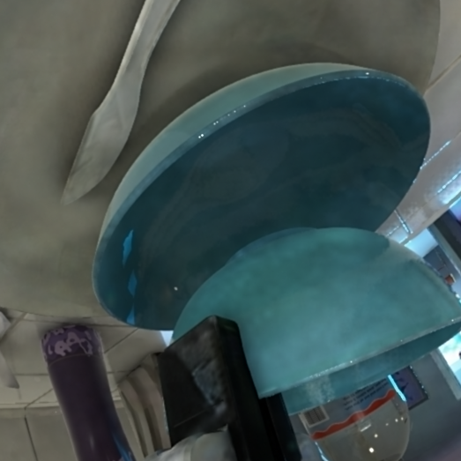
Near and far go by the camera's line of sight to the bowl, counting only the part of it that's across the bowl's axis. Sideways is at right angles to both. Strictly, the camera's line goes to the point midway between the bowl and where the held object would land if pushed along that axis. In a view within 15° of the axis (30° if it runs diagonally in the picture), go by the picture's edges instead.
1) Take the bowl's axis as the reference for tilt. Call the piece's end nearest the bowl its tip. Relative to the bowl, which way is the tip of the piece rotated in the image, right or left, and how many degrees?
Right, 9 degrees

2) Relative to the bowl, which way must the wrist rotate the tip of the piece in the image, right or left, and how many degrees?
Left, 9 degrees

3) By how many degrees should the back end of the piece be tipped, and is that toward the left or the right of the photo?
9°, toward the right.

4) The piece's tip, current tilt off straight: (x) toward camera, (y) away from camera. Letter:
y

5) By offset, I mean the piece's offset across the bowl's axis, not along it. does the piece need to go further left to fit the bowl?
no

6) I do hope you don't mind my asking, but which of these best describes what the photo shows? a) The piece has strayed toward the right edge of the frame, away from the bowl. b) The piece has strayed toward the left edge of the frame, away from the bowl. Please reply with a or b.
b

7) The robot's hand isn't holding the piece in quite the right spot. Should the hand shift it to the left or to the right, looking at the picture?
It should shift it to the right.
